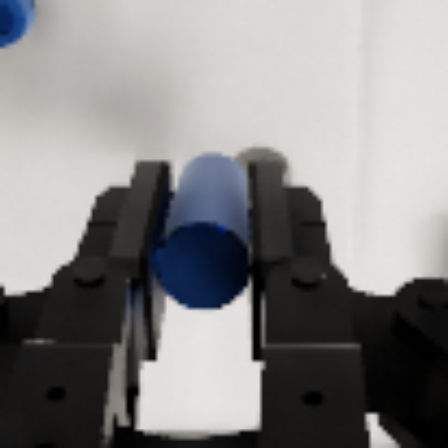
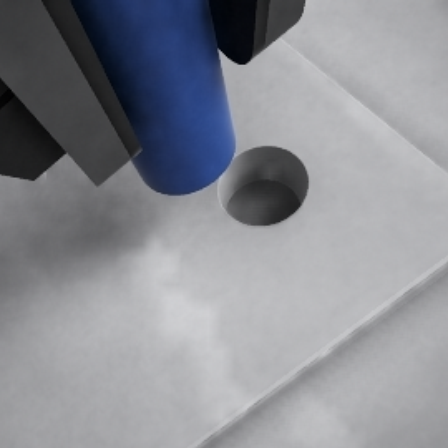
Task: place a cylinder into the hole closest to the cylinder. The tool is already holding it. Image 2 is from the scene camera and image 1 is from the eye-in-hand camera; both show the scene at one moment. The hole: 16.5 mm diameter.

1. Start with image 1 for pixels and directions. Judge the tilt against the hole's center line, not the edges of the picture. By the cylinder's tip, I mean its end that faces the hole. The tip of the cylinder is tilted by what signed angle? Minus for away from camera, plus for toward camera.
-6.5°
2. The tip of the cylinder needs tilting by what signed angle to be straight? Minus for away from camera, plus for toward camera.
+6.5°
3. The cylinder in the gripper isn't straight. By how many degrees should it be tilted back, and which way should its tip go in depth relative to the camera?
6.5°, tip toward the camera
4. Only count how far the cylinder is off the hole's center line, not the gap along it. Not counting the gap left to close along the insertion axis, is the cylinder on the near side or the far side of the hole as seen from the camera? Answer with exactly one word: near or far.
near
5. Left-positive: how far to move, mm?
-10.9 mm
